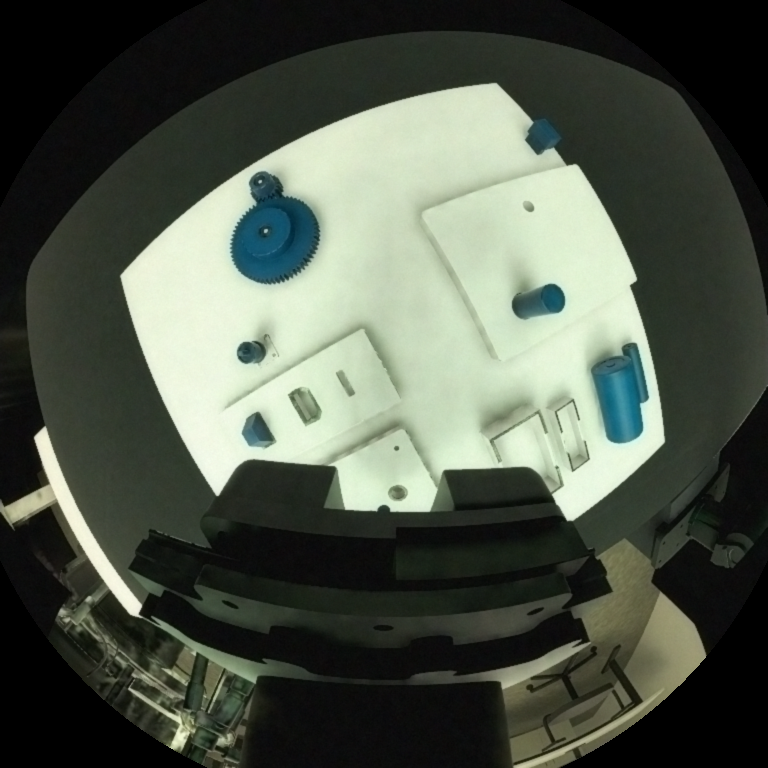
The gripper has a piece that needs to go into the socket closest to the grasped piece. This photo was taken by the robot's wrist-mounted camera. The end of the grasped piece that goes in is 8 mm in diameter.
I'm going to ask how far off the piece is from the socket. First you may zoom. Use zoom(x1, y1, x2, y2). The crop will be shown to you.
zoom(340, 440, 440, 540)
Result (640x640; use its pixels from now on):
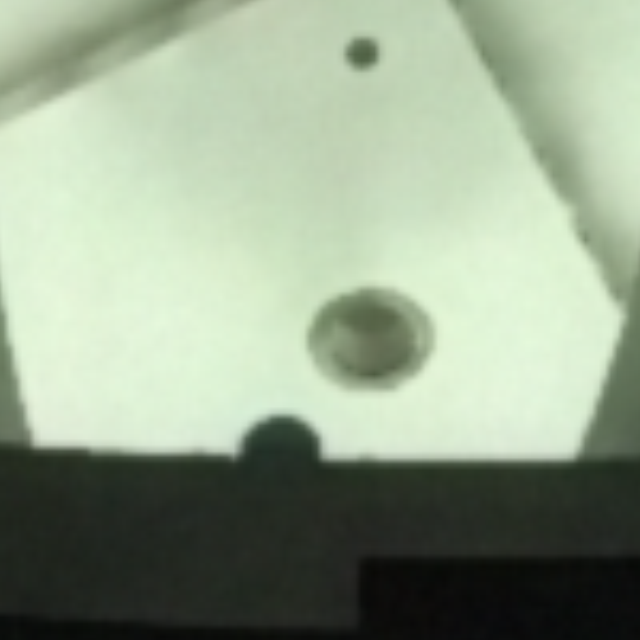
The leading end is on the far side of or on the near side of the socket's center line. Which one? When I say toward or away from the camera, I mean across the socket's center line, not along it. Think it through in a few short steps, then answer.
Leading end at (280, 450), socket at (372, 340)
Gap along the axis ≈ 17.4 mm
Pushed straight in, it lands at (279, 364)
Its miss has a component of 18.1 px to the far side
Scale that way ≈ 8.16 px/mm
Offset = 18.1 / 8.16 = 2.2 mm
So: far side
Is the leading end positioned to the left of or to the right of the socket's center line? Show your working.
Leading end at (280, 450), socket at (372, 340)
Gap along the axis ≈ 17.4 mm
Pushed straight in, it lands at (279, 364)
Its miss has a component of 94.6 px left
Scale that way ≈ 9.58 px/mm
Offset = 94.6 / 9.58 = 9.9 mm
So: left
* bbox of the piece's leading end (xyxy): [238, 413, 322, 487]
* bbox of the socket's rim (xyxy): [330, 303, 415, 376]
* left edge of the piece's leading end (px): (238, 452)
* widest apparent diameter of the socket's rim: 86 px
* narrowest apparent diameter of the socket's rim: 72 px
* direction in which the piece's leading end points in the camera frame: [0.00, 0.02, 1.00]
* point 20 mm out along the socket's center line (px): (383, 439)
